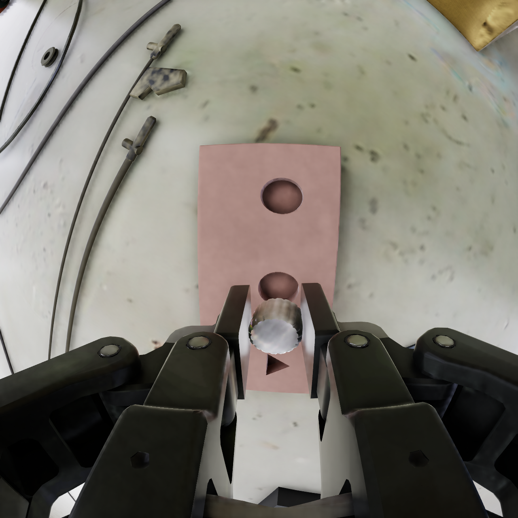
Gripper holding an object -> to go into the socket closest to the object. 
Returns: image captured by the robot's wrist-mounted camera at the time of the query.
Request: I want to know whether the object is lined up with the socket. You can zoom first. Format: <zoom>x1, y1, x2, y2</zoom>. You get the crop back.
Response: <zoom>210, 250, 310, 350</zoom>
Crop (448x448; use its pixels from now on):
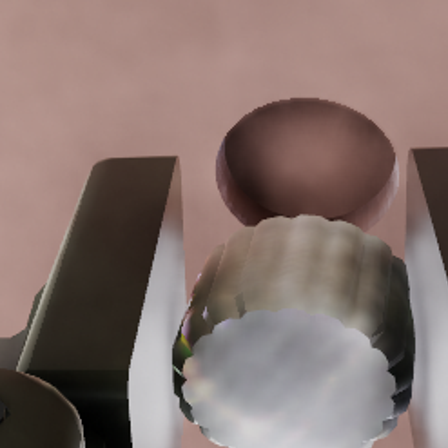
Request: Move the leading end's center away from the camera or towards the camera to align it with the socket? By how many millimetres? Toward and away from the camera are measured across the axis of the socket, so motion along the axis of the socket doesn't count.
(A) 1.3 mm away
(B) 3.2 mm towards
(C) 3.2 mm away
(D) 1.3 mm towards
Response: D
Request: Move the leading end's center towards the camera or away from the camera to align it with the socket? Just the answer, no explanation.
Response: Towards
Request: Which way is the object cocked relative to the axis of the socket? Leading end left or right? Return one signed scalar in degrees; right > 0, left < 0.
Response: 1
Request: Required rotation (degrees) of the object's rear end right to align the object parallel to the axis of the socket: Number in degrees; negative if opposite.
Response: 1
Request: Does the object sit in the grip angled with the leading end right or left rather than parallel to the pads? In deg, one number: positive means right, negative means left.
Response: 4
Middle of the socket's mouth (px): [307, 173]
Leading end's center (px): [306, 302]
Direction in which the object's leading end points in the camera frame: [0.13, -0.18, 0.97]
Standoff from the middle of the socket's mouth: 32.4 mm
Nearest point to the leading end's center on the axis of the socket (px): [292, 286]
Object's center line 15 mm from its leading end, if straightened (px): [297, 384]
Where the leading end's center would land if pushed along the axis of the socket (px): [317, 186]
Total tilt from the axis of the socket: 1 degree
